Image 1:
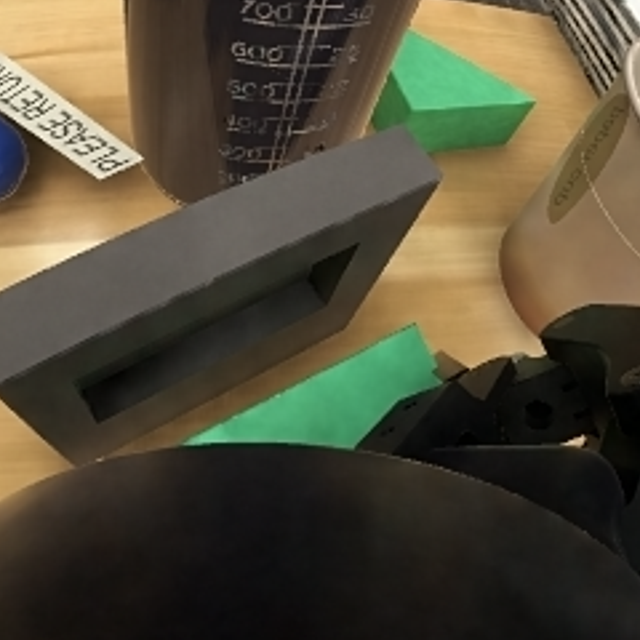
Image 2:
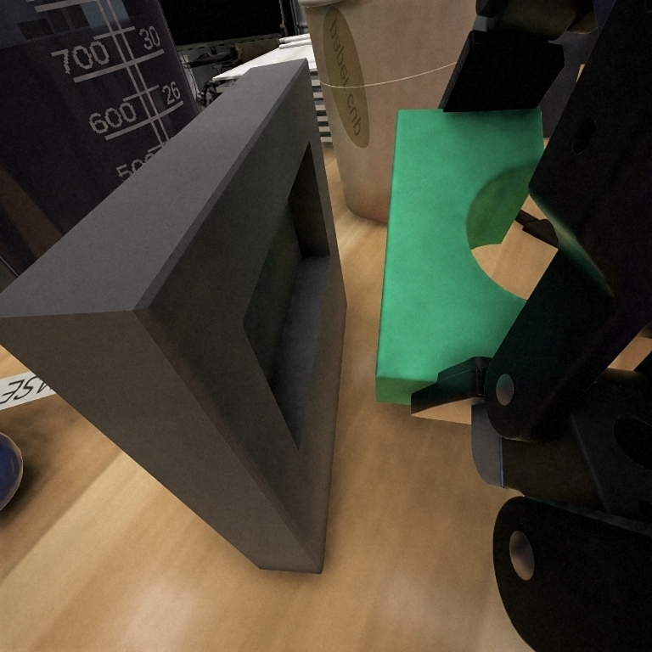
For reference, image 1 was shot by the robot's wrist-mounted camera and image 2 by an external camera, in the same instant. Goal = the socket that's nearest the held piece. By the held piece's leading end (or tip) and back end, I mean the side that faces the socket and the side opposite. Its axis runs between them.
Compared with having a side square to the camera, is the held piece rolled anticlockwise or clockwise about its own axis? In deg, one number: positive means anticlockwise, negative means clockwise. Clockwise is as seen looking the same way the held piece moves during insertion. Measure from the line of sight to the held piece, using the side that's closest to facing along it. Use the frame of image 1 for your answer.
9
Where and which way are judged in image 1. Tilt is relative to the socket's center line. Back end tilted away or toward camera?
away
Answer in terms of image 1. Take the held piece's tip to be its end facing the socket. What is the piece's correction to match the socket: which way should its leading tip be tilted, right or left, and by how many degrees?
Left, 5 degrees
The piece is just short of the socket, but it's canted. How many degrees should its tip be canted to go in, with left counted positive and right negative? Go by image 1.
+5°
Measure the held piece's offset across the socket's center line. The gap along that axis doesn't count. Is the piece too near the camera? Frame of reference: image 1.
No
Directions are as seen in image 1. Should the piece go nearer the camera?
Yes
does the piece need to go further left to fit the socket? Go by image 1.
yes
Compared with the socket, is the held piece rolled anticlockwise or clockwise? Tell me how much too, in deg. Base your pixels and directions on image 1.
anticlockwise, 25°
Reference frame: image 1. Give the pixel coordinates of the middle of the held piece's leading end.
[291, 393]
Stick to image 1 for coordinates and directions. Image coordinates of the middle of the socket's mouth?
[220, 338]
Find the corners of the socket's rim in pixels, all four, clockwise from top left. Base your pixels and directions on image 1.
[71, 382], [360, 241], [326, 306], [97, 424]
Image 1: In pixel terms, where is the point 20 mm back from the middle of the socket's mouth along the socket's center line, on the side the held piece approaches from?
[258, 402]
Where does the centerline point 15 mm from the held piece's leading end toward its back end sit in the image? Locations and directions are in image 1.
[316, 443]
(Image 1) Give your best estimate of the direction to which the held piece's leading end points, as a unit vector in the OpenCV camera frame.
[-0.45, -0.88, 0.17]
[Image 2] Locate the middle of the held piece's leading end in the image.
[386, 262]
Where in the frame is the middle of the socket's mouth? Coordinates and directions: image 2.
[305, 275]
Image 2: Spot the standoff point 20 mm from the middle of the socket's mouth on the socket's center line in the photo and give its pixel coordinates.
[381, 269]
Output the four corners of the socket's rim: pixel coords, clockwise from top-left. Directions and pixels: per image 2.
[309, 139], [330, 255], [299, 452], [241, 324]
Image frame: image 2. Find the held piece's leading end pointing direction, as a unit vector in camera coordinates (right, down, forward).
[-0.98, -0.07, 0.17]
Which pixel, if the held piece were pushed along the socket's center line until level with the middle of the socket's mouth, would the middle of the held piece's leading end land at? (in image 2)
[313, 267]
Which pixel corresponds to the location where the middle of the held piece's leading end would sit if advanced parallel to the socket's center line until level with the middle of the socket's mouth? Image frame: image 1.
[251, 328]
